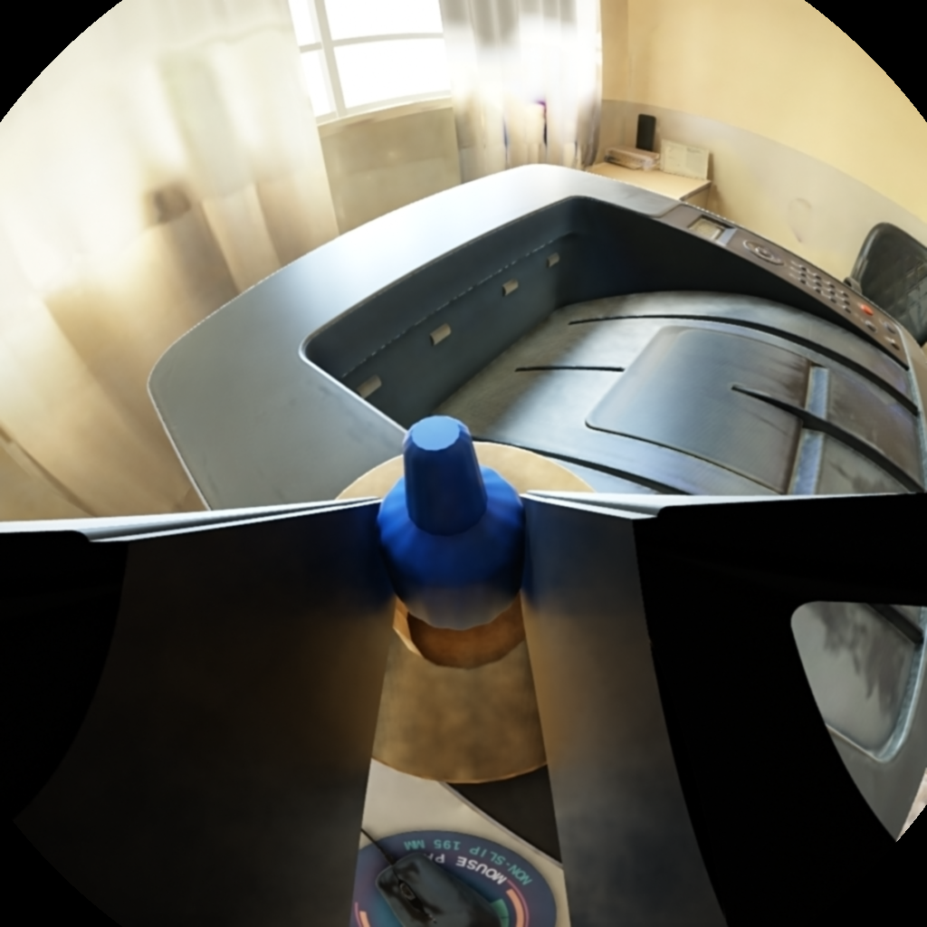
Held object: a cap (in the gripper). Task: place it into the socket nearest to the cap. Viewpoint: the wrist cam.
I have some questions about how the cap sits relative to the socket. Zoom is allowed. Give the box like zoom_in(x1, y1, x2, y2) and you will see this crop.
zoom_in(250, 360, 680, 790)
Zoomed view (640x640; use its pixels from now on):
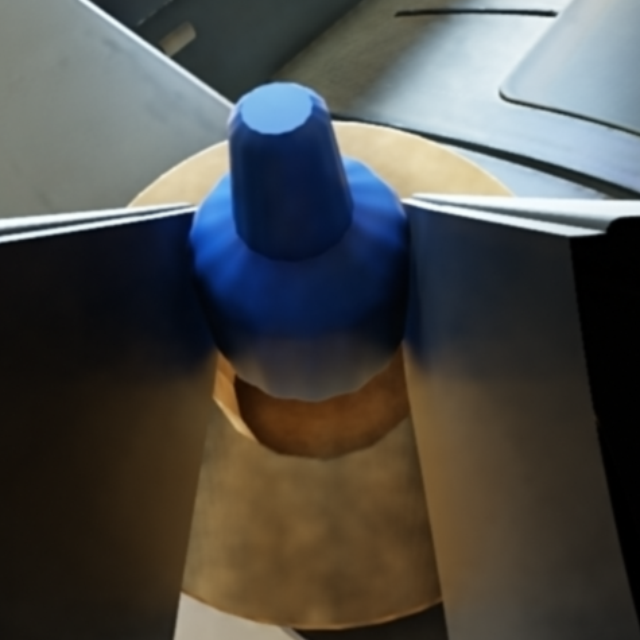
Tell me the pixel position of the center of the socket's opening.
(315, 345)
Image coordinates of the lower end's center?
(309, 306)
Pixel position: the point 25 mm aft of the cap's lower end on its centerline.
(281, 138)
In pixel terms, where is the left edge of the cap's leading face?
(211, 327)
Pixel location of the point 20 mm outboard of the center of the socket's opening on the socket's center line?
(296, 275)
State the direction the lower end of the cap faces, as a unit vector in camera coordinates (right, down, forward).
[0.06, 0.65, 0.76]
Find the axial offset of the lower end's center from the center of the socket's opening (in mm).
7 mm
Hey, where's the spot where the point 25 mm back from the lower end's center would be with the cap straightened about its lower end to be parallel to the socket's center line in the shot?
(276, 169)
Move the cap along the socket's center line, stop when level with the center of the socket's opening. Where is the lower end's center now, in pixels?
(314, 325)
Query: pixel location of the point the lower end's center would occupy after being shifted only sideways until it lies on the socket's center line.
(310, 327)
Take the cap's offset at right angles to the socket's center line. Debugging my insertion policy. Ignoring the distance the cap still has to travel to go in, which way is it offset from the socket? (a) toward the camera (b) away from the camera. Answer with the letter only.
b
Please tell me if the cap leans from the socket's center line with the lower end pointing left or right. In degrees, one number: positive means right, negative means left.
-2
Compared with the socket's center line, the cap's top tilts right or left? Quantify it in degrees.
Right, 2 deg
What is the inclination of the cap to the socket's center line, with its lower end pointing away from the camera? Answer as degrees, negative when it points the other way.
-5
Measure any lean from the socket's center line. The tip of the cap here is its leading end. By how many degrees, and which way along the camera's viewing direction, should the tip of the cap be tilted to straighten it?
5° away from the camera
